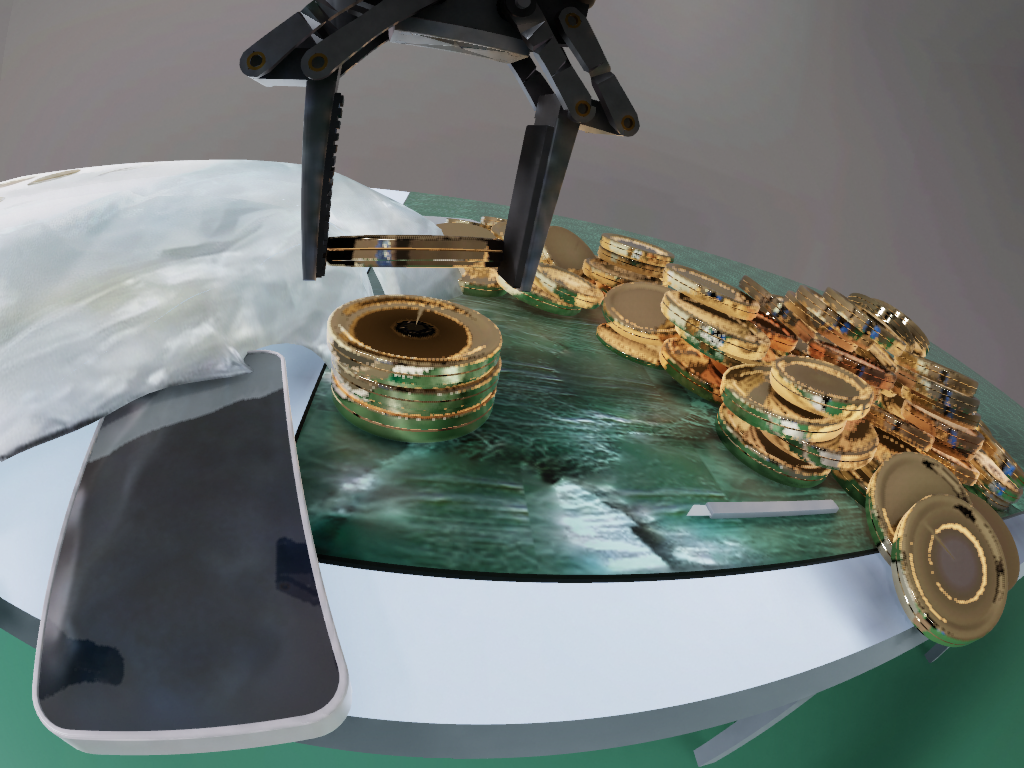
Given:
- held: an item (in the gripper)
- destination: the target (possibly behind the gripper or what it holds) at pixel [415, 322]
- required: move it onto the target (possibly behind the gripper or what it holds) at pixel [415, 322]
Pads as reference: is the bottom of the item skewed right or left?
right
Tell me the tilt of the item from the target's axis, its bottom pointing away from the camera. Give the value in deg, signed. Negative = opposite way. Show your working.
If it were straight, the item would be seen about 75° from end-on
It's seen about 88° from end-on
Its back end leans 88 - 75 = 13° away from the camera, so its bottom points toward the camera
So: -13
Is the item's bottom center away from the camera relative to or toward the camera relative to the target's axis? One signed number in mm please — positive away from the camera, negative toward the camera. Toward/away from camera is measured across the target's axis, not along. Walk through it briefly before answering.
Bottom at (413, 263), target at (415, 322)
Gap along the axis ≈ 23.3 mm
Pushed straight on, it lands at (406, 316)
Its miss has a component of 5.4 px away from the camera
Scale that way ≈ 0.87 px/mm
Offset = 5.4 / 0.87 = 6.2 mm
So: 6.2
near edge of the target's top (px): (412, 362)
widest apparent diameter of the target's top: 174 px
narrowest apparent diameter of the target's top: 68 px
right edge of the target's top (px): (502, 332)
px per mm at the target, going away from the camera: 0.9
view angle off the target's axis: 68°
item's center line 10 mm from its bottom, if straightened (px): (416, 240)
